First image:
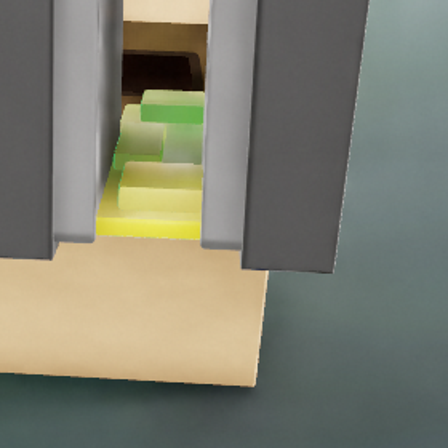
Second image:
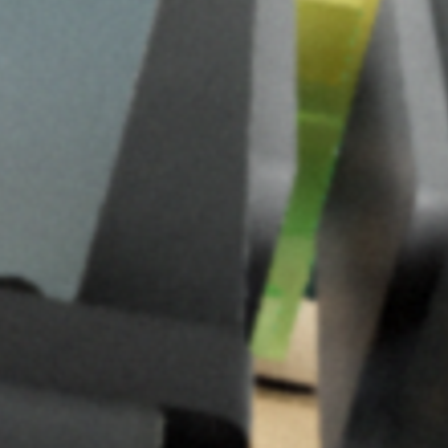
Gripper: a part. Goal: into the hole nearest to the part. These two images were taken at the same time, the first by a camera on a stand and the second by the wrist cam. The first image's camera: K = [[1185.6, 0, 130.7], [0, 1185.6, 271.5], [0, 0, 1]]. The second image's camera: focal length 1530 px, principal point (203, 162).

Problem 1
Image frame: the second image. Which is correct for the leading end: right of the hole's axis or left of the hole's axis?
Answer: Left
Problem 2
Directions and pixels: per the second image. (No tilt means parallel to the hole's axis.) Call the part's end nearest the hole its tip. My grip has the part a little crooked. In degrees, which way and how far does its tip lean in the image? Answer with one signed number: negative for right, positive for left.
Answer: 3°
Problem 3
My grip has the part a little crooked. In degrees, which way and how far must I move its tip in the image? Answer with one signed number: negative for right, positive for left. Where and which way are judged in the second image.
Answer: -3°
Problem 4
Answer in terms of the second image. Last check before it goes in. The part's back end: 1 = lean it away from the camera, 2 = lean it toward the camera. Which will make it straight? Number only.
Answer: 1
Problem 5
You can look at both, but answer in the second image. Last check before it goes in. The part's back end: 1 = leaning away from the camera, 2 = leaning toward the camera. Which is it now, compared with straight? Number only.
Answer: 2
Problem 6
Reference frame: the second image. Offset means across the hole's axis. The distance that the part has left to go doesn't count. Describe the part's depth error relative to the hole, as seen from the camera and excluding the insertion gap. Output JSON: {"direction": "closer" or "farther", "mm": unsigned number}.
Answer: {"direction": "farther", "mm": 2}
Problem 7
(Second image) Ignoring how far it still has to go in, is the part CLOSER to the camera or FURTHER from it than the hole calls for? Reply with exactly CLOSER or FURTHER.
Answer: FURTHER
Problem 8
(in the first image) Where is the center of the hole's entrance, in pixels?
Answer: (144, 73)
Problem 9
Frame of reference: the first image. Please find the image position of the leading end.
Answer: (167, 104)
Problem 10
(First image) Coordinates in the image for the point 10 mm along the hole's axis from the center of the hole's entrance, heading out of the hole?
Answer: (137, 133)
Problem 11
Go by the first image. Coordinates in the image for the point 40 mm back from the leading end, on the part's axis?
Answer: (148, 217)
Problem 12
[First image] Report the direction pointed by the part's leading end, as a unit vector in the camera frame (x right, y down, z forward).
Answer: [0.06, -0.34, 0.94]
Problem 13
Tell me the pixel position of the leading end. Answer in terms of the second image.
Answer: (239, 355)
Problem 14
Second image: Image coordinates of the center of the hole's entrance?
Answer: (263, 382)
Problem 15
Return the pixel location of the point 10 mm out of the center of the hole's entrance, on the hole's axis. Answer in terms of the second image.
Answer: (285, 278)
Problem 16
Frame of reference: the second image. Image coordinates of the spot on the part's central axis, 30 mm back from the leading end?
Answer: (311, 80)
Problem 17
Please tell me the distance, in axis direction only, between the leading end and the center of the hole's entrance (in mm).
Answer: 1 mm
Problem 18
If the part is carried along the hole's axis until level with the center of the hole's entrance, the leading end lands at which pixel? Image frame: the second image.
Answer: (236, 370)
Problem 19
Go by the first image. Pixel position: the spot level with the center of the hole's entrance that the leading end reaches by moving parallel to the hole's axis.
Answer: (167, 95)
